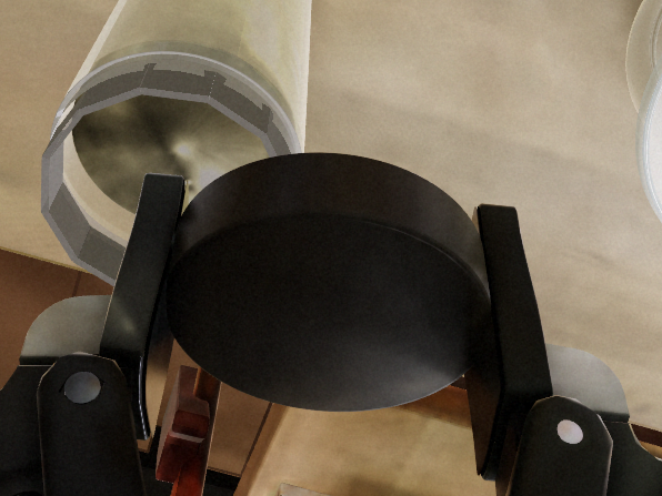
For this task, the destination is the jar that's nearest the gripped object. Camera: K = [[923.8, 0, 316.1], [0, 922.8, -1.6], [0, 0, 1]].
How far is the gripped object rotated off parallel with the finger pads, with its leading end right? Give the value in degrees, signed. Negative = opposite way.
0
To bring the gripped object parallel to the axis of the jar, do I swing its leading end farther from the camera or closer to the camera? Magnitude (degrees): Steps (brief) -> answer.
If it were straight, the gripped object would be seen about 39° from end-on
It's seen about 51° from end-on
Its tail end leans 51 - 39 = 12° farther from the camera, so its leading end points closer to the camera
Answer: farther, 12°
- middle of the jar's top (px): (165, 200)
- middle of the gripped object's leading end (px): (328, 258)
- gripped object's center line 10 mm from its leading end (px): (326, 308)
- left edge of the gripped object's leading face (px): (174, 237)
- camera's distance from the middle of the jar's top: 17.2 cm
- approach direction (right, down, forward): [0.03, -0.39, 0.92]
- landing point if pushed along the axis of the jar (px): (329, 218)
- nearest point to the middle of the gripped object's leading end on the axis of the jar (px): (153, 239)
